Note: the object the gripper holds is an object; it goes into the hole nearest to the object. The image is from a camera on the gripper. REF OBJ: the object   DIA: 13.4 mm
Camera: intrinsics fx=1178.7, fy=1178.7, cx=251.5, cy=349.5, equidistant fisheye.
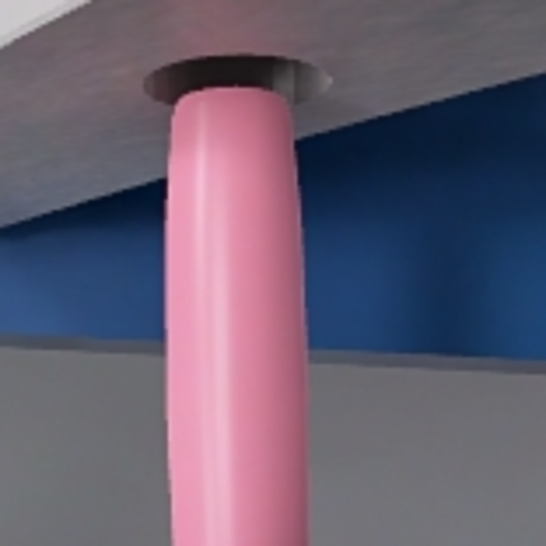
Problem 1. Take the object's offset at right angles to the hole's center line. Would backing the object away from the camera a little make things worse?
Yes
